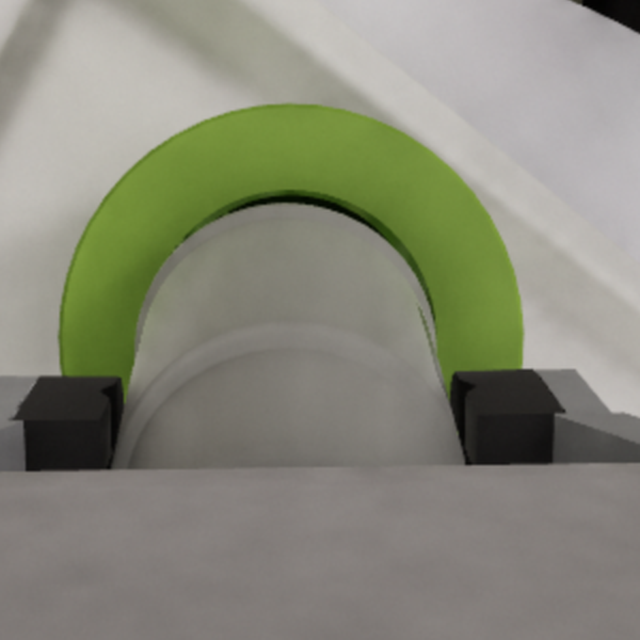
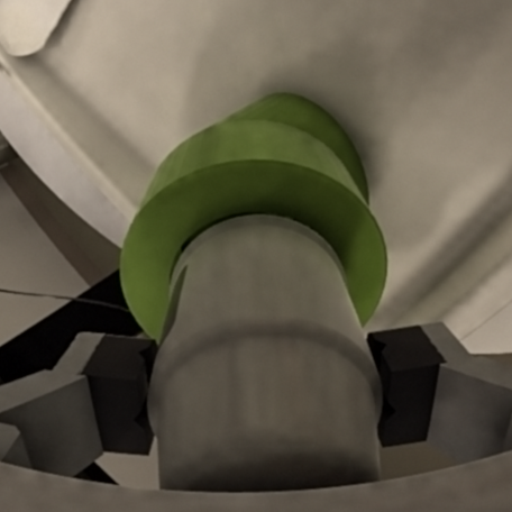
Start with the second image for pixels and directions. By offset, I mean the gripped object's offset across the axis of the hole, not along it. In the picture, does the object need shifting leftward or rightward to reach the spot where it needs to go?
It needs shifting leftward.

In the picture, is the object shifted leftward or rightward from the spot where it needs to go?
It's shifted rightward.

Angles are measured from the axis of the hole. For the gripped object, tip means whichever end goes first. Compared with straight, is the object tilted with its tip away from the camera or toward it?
It's tilted with its tip away from the camera.

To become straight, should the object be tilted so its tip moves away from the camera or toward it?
It should be tilted so its tip moves toward the camera.

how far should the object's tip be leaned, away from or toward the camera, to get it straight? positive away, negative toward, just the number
-12°

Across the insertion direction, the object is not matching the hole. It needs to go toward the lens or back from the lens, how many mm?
Back from the lens, 1 mm.

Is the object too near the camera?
Yes
